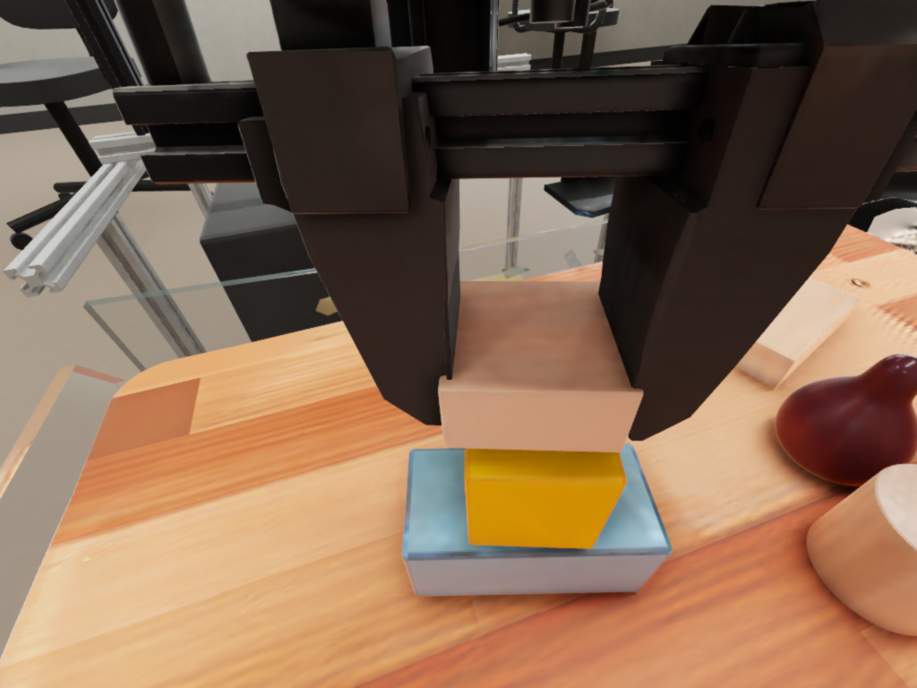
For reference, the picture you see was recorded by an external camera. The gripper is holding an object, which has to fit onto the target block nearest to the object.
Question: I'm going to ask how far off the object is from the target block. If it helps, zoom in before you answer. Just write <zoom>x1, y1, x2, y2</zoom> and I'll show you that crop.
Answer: <zoom>400, 230, 710, 540</zoom>
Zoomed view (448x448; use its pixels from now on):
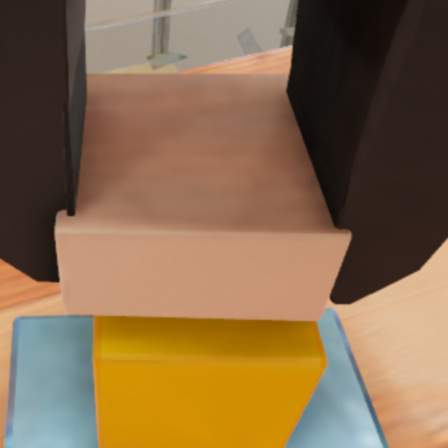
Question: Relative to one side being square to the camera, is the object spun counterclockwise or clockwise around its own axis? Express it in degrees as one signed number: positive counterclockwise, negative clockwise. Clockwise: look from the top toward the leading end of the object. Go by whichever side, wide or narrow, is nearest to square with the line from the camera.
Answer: 8
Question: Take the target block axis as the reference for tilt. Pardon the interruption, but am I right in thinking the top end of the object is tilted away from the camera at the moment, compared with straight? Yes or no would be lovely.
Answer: Yes
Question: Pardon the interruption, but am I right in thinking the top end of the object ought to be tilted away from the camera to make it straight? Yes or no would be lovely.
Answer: No
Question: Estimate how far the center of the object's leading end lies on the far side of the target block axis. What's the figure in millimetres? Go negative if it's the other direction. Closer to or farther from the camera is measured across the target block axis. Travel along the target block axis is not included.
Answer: 1.7
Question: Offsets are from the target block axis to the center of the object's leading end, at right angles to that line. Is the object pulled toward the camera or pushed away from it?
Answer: pushed
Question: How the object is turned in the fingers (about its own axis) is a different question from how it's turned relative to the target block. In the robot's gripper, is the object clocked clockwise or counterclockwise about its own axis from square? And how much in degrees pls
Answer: 0°
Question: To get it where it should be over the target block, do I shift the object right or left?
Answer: right
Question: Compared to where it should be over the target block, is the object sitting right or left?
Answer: left
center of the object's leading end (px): (181, 225)
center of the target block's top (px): (198, 262)
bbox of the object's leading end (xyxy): [62, 153, 322, 324]
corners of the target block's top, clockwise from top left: (97, 185), (282, 186), (332, 365), (89, 359)
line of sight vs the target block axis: 38°
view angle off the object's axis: 44°
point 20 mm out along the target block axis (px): (214, 153)
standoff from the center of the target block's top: 5.1 mm
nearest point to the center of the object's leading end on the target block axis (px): (201, 238)
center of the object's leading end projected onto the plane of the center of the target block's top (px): (179, 249)
